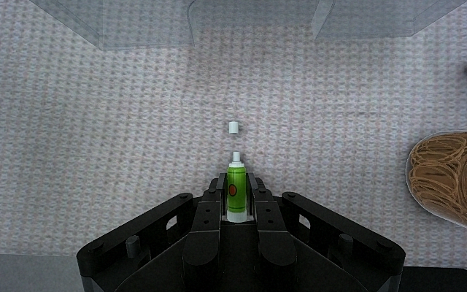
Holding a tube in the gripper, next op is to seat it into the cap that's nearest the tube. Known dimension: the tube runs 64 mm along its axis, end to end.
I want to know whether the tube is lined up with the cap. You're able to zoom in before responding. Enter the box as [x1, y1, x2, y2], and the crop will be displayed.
[180, 100, 280, 200]
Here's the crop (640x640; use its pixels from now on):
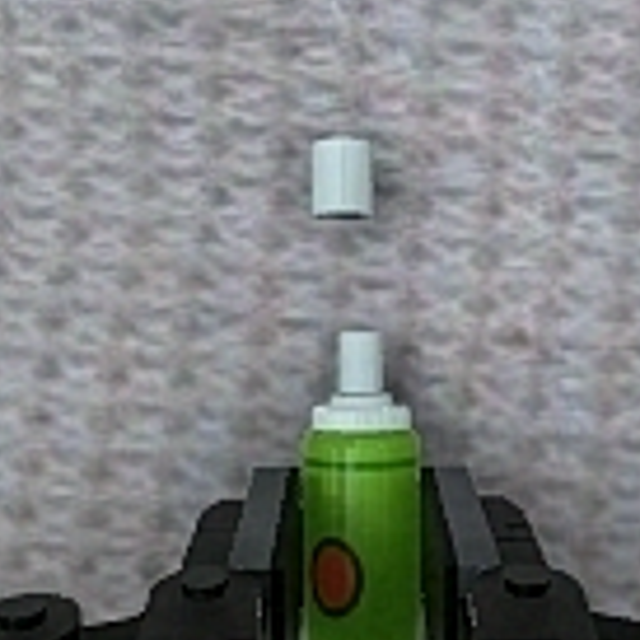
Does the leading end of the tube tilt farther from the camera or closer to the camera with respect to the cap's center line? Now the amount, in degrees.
0°
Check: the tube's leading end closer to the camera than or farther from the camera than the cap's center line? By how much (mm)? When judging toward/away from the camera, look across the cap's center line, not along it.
Hard to tell from this view: probably between 14.0 mm closer and 12.0 mm farther. A closer look or another angle would help.
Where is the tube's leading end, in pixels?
(360, 332)
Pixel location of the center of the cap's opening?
(341, 215)
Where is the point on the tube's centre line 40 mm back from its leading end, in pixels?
(362, 599)
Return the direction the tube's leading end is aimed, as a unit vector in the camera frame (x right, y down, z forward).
[-0.01, -1.00, 0.04]
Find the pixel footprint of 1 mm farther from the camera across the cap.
0.7
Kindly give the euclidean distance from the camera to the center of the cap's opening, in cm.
16.1 cm
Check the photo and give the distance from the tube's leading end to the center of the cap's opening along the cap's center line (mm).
18.1 mm
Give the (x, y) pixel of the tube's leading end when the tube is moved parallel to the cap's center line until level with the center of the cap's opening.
(358, 213)
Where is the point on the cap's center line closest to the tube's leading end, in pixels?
(343, 333)
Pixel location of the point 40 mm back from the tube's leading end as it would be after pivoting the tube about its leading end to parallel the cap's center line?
(362, 599)
